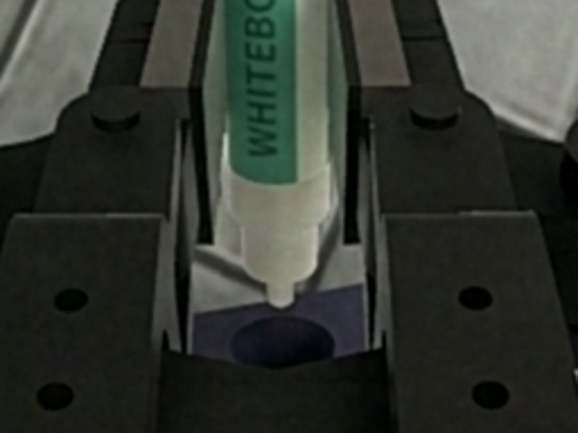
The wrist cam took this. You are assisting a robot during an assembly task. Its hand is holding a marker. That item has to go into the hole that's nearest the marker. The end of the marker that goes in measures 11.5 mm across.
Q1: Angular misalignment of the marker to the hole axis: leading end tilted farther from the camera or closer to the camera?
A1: farther

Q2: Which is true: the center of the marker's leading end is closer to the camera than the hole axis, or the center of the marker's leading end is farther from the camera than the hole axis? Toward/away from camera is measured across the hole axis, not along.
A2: farther

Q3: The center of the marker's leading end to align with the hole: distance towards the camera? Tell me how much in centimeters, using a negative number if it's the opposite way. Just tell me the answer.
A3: 0.69
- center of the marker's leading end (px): [280, 308]
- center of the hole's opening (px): [282, 345]
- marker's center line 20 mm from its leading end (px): [278, 202]
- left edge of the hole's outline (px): [229, 346]
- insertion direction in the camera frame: [0.00, 0.97, 0.26]
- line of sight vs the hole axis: 53°
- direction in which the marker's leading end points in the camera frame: [0.00, 0.95, 0.31]
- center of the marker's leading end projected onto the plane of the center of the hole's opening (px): [281, 320]
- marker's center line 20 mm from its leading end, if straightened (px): [278, 199]
